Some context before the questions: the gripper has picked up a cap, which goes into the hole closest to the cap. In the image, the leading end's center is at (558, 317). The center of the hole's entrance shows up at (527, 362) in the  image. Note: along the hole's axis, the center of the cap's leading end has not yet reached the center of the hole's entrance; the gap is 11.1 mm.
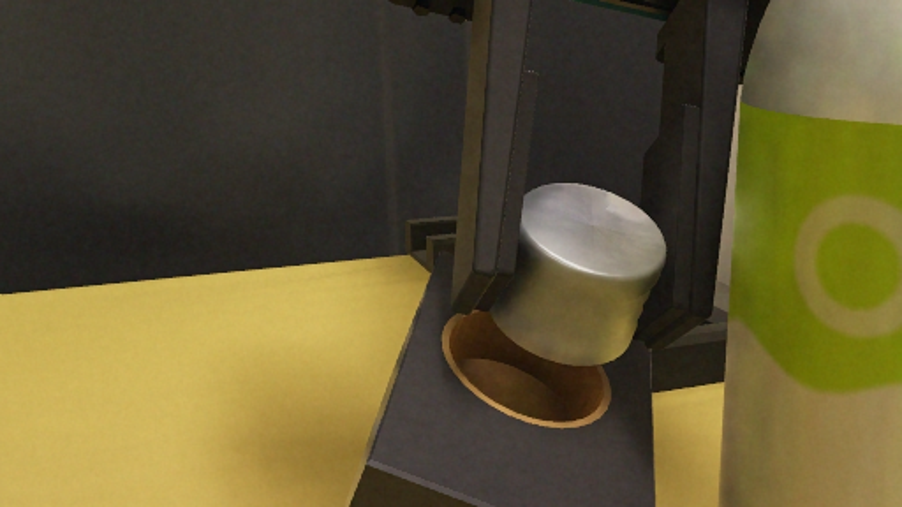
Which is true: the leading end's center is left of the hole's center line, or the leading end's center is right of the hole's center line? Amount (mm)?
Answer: right, 1.5 mm
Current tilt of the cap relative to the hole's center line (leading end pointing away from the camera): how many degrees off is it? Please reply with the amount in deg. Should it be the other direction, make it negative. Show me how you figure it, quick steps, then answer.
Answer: If it were straight, the cap would be seen about 59° from end-on
It's seen about 53° from end-on
Its back end leans 59 - 53 = 6° towards the camera, so its leading end points away from the camera
Answer: 6
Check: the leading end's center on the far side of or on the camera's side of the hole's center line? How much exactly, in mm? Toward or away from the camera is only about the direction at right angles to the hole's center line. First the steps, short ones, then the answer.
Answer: Leading end at (558, 317), hole at (527, 362)
Gap along the axis ≈ 11.1 mm
Pushed straight in, it lands at (537, 360)
Its miss has a component of 6.7 px away from the camera
Scale that way ≈ 2.81 px/mm
Offset = 6.7 / 2.81 = 2.4 mm
Answer: far side, 2.4 mm
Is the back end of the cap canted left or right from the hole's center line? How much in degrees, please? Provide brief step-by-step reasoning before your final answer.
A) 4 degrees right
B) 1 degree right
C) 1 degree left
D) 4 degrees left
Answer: Leading end at (558, 317)
20 mm back along its center line: (589, 235)
If it were straight, that would be at (599, 233)
The difference has a component of 8.3 px left
At about 5.51 px/mm, that's 8.3 / 5.51 = 1.5 mm
Its back end leans asin(1.5 / 20) = 4° that way, so its leading end points right
Answer: D
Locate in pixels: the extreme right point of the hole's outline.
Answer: (602, 400)
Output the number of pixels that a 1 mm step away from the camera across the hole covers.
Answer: 2.8
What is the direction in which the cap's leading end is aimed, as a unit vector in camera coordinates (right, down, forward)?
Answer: [-0.22, 0.78, 0.58]
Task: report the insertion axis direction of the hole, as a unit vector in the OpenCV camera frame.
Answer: [-0.32, 0.80, 0.50]
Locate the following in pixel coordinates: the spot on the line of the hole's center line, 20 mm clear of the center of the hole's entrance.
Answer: (565, 283)
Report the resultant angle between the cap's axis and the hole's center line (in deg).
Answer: 8 degrees
